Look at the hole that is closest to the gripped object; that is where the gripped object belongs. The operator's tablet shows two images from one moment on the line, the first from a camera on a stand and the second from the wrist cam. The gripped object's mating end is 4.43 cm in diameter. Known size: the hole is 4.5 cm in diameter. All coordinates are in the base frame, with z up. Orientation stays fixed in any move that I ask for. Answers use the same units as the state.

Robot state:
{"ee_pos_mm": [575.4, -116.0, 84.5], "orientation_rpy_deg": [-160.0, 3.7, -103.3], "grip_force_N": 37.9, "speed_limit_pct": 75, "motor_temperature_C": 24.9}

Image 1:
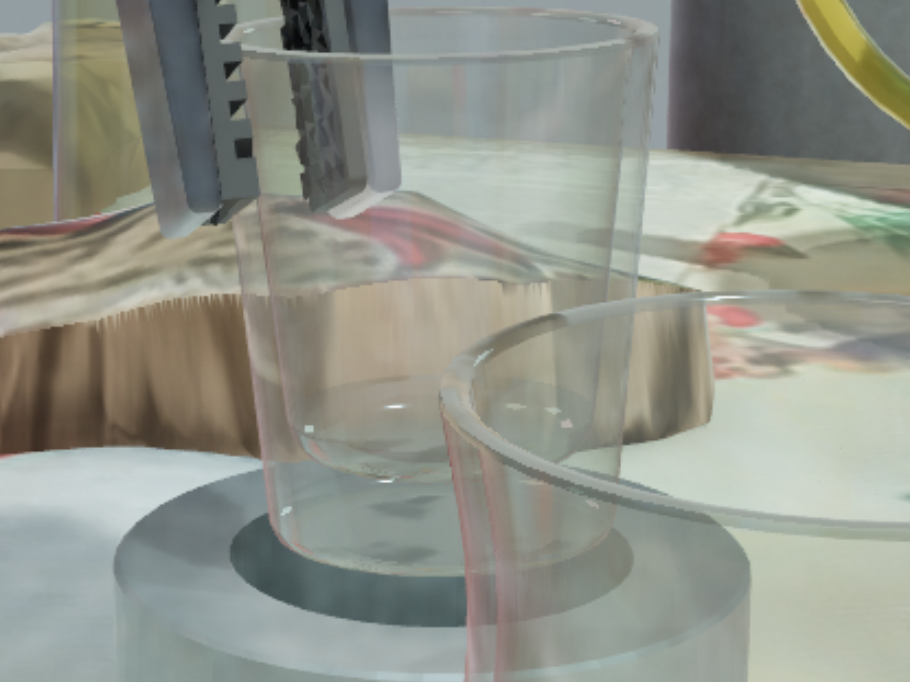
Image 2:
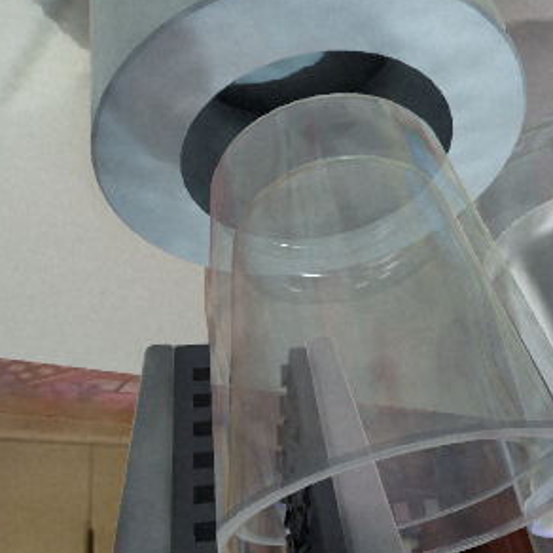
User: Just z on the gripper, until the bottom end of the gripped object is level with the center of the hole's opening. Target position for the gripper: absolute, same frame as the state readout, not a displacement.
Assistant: [575.4, -116.0, 81.4]

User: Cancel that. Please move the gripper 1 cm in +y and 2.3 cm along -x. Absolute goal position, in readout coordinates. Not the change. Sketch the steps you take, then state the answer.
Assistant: Now at [575.4, -116.0, 84.5]
Move by [-23.0, 10.0, 0.0]
x: 575.4 - 23.0 = 552.4
y: -116.0 + 10.0 = -106.0
z: 84.5 + 0.0 = 84.5
Final answer: [552.4, -106.0, 84.5]

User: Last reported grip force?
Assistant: 37.9 N
